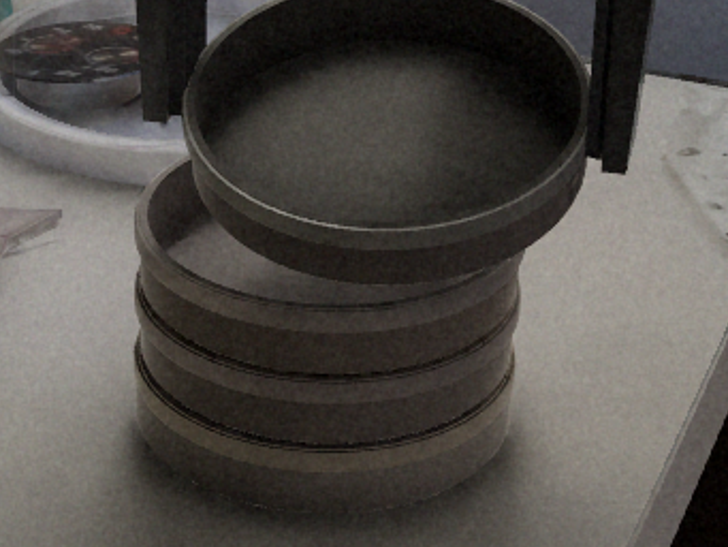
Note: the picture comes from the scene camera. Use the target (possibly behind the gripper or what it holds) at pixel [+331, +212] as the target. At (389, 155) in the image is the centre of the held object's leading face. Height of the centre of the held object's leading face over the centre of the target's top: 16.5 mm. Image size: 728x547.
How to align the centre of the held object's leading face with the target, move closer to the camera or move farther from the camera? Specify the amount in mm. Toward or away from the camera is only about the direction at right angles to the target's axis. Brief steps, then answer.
Bottom at (389, 155), target at (331, 212)
Gap along the axis ≈ 16.5 mm
Pushed straight on, it lands at (386, 241)
Its miss has a component of 26.7 px closer to the camera
Scale that way ≈ 2.75 px/mm
Offset = 26.7 / 2.75 = 9.7 mm
=> farther, 9.7 mm

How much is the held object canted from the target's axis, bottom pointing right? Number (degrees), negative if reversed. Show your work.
Bottom at (389, 155)
10 mm back along its center line: (388, 108)
If it were straight, that would be at (391, 101)
The difference has a component of 2.9 px left
At about 5.99 px/mm, that's 2.9 / 5.99 = 0.5 mm
Its rear end leans asin(0.5 / 10) = 3° that way, so its bottom points right
=> +3

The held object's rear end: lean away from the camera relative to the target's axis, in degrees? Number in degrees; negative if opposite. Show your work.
Bottom at (389, 155)
10 mm back along its center line: (388, 108)
If it were straight, that would be at (391, 101)
The difference has a component of 5.7 px closer to the camera
At about 2.6 px/mm, that's 5.7 / 2.6 = 2.2 mm
Its rear end leans asin(2.2 / 10) = 13° that way, so its bottom points farther from the camera
=> -13

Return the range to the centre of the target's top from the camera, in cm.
45.3 cm

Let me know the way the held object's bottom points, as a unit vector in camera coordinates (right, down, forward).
[0.02, 0.79, 0.61]

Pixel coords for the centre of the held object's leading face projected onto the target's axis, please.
(333, 127)

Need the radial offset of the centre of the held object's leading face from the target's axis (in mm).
13.7 mm
